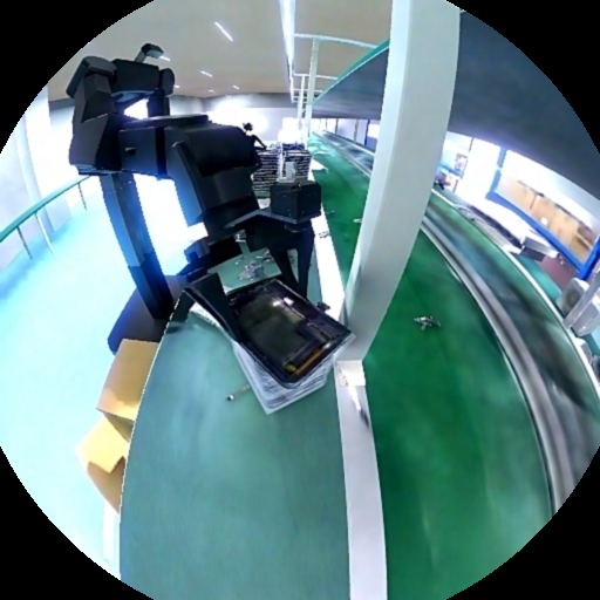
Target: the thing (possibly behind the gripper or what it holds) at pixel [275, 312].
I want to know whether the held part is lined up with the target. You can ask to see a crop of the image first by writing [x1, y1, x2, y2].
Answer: [190, 240, 440, 490]
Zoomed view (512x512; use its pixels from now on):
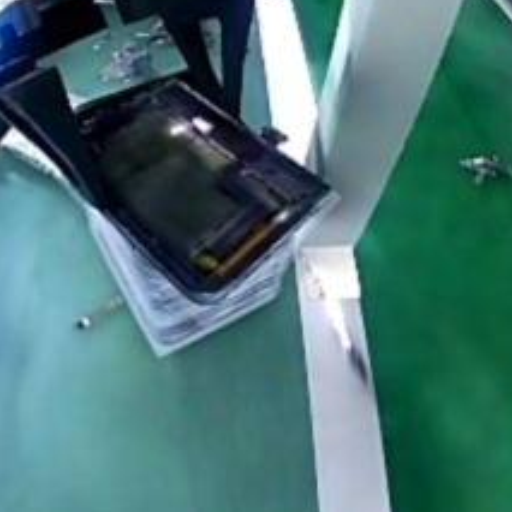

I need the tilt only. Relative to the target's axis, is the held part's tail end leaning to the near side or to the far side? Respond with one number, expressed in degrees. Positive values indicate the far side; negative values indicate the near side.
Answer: 1
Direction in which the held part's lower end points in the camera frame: [-0.07, 0.72, 0.69]
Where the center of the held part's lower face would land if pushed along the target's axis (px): (185, 183)

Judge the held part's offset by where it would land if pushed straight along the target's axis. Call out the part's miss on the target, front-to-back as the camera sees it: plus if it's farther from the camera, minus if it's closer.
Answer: -25 mm

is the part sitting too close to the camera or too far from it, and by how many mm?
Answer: too close to the camera, 25 mm
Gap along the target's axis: 4 mm

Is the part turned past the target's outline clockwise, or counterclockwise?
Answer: counterclockwise

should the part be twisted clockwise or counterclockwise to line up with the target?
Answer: clockwise
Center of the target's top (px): (174, 148)
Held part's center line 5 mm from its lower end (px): (185, 172)
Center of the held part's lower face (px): (185, 179)
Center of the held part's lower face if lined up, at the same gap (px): (174, 144)
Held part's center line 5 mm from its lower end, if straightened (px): (185, 173)
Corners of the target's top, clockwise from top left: (65, 108), (195, 65), (305, 194), (146, 268)
